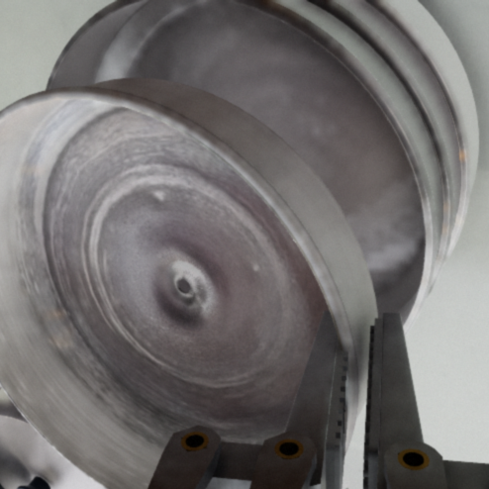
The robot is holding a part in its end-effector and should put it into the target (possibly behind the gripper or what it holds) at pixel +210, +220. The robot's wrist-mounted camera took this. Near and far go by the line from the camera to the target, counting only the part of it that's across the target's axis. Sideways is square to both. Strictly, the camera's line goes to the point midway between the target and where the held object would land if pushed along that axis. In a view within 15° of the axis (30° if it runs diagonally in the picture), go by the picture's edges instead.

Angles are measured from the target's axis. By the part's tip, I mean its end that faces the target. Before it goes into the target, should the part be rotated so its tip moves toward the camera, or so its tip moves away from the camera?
It should be rotated so its tip moves toward the camera.
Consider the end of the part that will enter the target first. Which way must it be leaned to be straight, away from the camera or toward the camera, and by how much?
Toward the camera, 4°
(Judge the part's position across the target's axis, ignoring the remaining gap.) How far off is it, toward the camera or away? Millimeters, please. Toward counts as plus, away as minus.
-16.2 mm
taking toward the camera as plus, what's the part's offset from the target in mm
-16.2 mm
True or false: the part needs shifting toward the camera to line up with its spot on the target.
True
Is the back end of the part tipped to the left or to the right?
left
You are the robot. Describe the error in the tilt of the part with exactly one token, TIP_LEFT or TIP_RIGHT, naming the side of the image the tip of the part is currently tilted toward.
TIP_RIGHT
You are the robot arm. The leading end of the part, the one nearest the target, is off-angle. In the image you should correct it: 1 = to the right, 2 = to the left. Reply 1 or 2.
2
